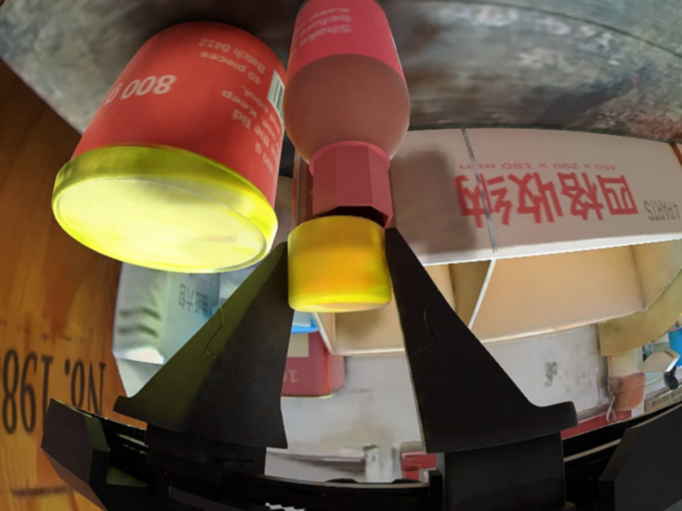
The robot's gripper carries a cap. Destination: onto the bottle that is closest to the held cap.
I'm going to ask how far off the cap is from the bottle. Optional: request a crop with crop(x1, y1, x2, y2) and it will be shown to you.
crop(240, 160, 440, 360)
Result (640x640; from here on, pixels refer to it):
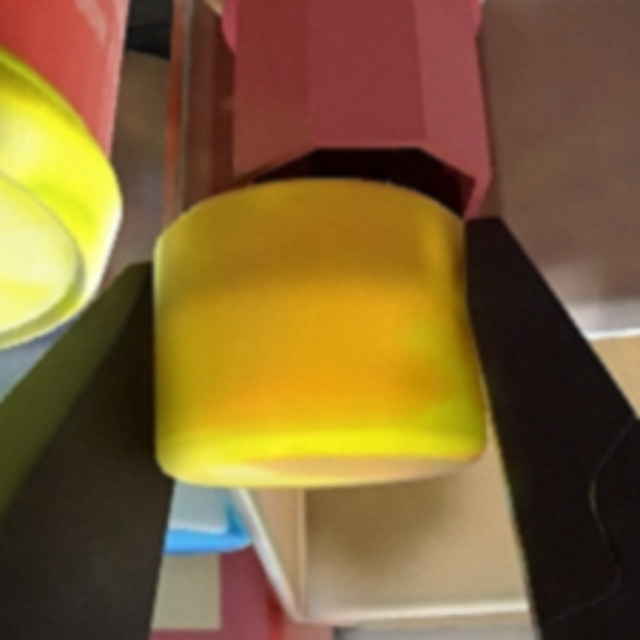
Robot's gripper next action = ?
Tilt the cap's tail end 3° toward the camera, pivoting on its leading end. Shift the cap 5 mm right and 3 mm toward the camera. Then push it straight on.
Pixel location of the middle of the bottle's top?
(360, 201)
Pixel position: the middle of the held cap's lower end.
(312, 233)
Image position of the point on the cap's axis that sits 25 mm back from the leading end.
(322, 460)
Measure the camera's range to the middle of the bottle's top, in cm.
10.6 cm
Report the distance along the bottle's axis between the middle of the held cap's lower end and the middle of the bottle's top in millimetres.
2 mm
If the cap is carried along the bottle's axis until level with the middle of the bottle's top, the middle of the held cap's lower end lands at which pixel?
(311, 213)
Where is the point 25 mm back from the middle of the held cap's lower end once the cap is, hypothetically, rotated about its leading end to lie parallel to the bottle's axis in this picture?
(317, 458)
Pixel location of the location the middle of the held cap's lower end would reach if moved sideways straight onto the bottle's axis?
(361, 221)
